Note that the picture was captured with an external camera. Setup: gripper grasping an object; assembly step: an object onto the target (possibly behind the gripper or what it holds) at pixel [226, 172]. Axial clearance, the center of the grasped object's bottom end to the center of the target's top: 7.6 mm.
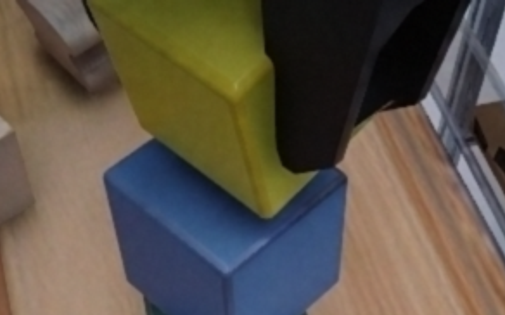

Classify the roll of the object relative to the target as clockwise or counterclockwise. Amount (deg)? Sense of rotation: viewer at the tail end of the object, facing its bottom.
0°
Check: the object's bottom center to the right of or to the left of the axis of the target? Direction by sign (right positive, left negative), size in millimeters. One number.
6.1
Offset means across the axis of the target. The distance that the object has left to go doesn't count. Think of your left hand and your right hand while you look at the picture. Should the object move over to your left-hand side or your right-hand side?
It should move over to the left-hand side.
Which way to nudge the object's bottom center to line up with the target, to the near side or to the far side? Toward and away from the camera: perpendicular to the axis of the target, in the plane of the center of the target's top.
near side
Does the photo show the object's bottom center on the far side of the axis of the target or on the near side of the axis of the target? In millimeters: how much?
5.5 mm to the far side
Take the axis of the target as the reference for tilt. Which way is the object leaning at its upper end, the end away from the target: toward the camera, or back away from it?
Toward the camera
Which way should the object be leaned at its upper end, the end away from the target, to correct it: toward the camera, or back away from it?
Back away from it
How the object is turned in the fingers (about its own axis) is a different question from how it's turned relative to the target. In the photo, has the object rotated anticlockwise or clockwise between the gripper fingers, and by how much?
It has rotated 2° clockwise between the fingers.
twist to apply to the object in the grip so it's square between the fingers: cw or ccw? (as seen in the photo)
ccw
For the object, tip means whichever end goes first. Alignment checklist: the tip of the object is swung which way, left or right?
right
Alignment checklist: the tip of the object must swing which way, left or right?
left
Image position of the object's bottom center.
(265, 115)
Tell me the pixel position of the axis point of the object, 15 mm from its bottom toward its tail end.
(251, 49)
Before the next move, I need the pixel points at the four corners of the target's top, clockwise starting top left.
(97, 171), (225, 83), (352, 173), (226, 276)
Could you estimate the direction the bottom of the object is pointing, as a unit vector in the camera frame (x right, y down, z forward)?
[0.10, 0.41, 0.91]
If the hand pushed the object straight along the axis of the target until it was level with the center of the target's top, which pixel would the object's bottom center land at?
(263, 148)
